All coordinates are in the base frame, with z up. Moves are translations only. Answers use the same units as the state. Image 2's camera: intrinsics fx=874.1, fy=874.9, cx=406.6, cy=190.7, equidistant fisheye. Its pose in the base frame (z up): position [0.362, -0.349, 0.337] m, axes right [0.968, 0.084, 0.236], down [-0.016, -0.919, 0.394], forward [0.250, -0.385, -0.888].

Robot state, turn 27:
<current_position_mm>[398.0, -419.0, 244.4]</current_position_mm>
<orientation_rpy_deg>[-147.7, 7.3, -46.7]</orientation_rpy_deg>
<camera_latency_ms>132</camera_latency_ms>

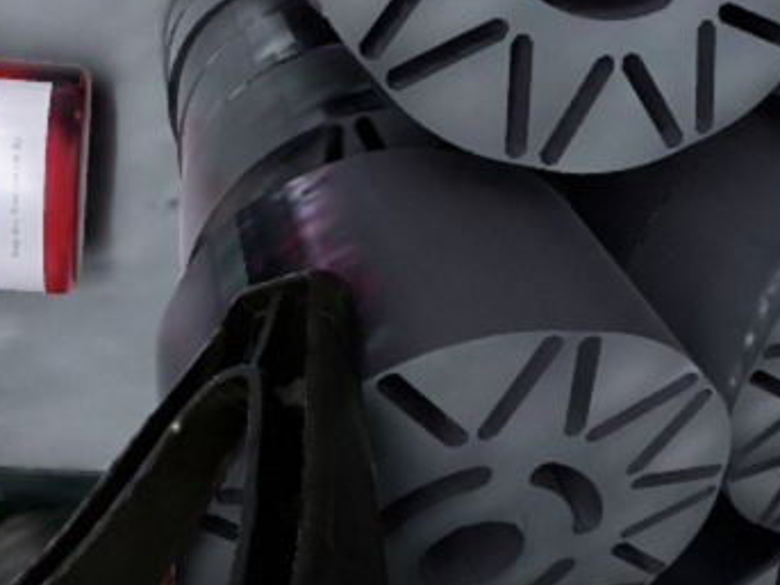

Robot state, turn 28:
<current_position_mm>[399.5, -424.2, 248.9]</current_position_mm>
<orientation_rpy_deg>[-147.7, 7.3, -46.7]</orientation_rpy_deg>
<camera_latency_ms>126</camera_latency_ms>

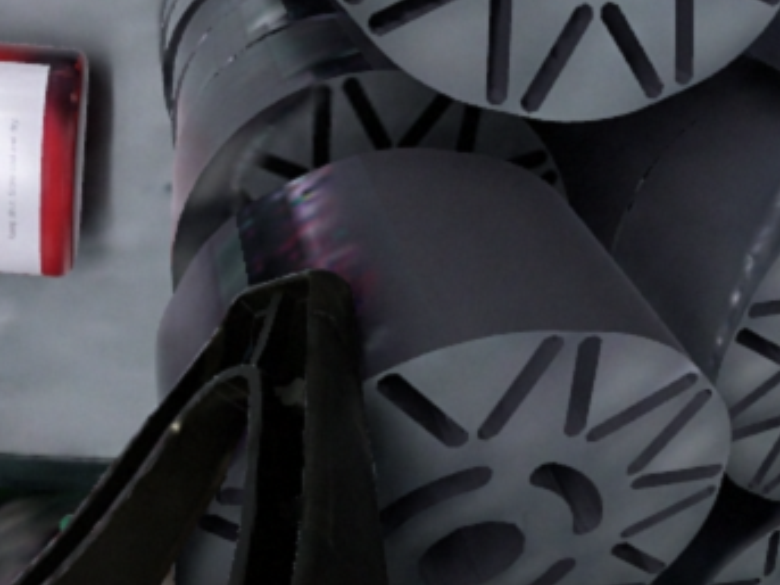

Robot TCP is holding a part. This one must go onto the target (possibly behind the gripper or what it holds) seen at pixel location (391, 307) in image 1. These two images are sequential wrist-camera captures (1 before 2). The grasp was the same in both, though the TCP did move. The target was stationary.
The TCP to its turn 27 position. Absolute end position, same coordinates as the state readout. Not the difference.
[398.0, -419.0, 244.4]

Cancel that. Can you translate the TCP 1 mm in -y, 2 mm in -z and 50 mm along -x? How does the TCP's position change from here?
[-50.0, -1.0, -2.0]
